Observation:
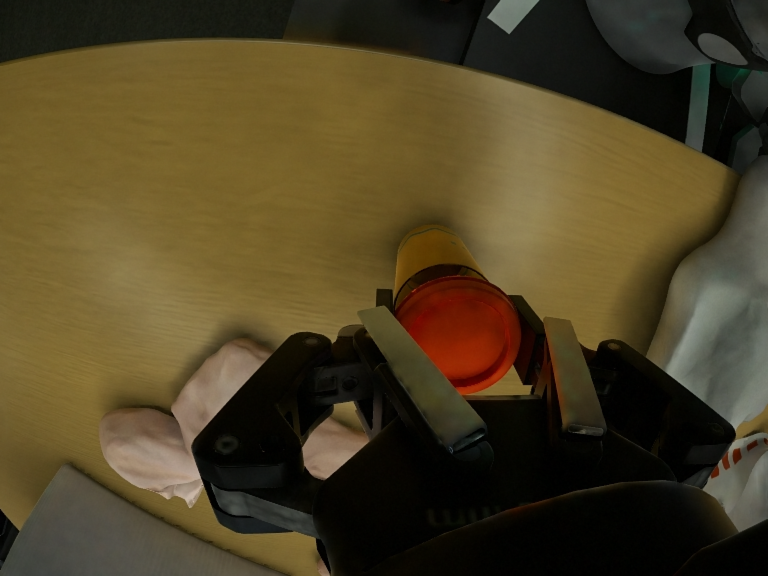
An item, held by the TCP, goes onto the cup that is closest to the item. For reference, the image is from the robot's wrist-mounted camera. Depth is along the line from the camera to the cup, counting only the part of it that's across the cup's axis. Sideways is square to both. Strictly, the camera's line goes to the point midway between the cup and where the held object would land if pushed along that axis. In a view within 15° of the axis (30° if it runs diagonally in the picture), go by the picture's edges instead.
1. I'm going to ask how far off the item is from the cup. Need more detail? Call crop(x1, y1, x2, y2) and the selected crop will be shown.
crop(340, 250, 530, 440)
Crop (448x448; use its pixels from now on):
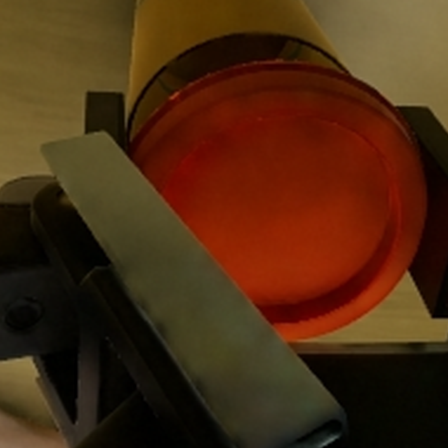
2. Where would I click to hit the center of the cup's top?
[250, 142]
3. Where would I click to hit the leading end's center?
[271, 203]
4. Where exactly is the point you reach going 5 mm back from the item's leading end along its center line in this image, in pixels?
[277, 219]
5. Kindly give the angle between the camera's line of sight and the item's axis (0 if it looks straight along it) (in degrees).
34
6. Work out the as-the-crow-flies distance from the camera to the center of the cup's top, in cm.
17.3 cm
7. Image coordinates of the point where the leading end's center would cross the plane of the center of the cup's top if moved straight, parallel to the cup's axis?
[250, 143]
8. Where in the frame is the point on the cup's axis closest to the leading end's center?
[272, 201]
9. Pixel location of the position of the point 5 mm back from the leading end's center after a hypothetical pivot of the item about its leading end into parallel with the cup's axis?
[277, 221]
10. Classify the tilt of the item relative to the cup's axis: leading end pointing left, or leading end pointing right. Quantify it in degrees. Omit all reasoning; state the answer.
0°
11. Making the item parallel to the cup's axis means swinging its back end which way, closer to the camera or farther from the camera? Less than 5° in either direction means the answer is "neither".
neither
